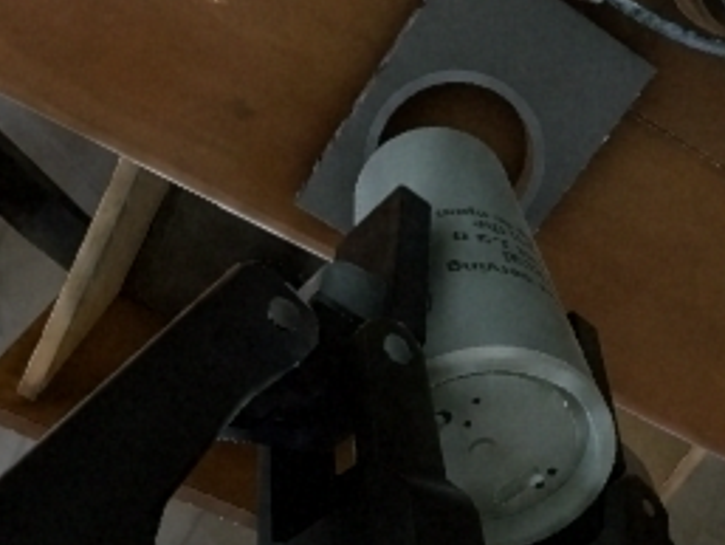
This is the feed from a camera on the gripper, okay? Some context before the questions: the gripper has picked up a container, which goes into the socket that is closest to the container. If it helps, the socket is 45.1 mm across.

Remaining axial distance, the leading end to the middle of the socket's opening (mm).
Can't tell exactly from this far: probably 3 to 26 mm. A closer look would settle it.
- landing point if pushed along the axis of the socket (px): (429, 181)
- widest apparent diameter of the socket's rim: 159 px
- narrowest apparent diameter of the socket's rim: 153 px
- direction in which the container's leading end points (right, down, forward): [-0.08, -0.44, 0.89]
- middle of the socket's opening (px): (455, 160)

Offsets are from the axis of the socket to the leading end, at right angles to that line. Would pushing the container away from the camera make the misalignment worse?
Yes

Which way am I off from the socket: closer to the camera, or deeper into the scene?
Deeper into the scene.
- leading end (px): (431, 197)
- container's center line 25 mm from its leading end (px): (441, 243)

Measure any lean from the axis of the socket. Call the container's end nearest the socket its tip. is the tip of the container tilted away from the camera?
no

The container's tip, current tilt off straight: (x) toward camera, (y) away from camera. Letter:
x
